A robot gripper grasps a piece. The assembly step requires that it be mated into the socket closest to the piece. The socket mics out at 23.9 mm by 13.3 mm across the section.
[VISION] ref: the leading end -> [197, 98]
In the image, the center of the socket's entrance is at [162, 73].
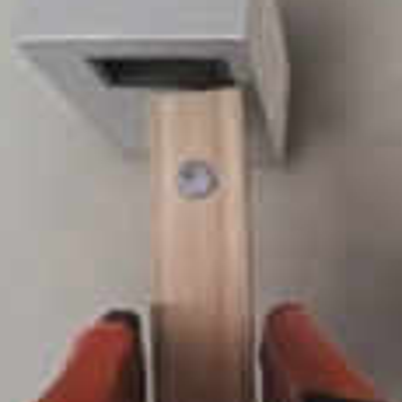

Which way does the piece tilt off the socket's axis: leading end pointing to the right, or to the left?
Left
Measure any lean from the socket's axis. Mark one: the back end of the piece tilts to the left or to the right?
right
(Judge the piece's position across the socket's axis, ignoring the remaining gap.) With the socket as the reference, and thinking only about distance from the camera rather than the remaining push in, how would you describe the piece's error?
Closer to the camera than the target
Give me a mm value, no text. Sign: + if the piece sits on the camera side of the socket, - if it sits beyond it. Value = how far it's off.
4.5
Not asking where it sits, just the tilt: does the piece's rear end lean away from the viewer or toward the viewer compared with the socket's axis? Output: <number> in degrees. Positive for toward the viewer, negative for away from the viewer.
2
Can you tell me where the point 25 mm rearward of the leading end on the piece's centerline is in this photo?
[201, 221]
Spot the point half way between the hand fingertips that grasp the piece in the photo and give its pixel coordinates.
[203, 351]
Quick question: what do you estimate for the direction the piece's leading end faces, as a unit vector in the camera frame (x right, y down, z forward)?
[-0.02, -0.98, 0.21]
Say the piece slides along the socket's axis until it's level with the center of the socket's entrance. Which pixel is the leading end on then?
[200, 69]
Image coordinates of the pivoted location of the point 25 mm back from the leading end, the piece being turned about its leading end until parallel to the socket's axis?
[182, 221]
